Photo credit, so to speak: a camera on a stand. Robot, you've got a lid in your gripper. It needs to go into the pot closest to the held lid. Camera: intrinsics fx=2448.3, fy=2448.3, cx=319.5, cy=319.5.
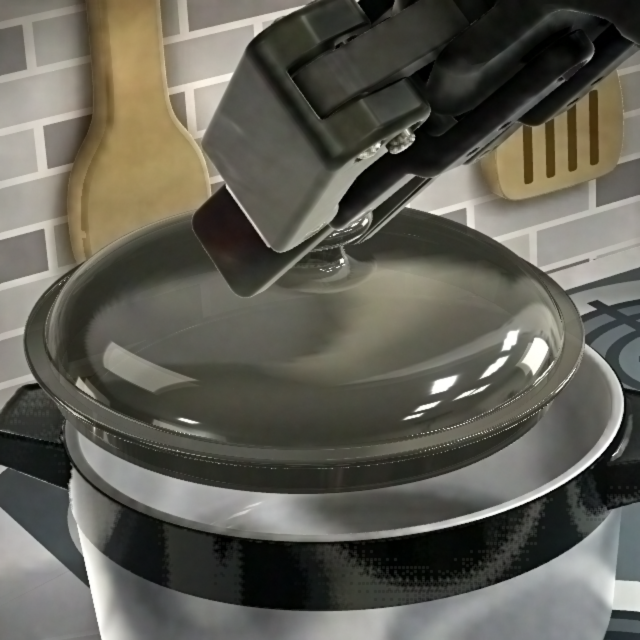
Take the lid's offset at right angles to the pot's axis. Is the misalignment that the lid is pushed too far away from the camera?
Yes
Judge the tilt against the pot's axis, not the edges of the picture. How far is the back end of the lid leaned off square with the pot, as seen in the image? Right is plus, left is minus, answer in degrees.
3°
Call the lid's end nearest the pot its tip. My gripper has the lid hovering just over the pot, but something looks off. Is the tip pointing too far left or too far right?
Too far left.
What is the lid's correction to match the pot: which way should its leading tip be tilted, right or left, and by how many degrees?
Right, 3 degrees
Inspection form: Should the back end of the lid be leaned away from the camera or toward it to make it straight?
The back end should be leaned 3° away from the camera.
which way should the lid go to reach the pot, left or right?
right
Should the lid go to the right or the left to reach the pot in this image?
The right
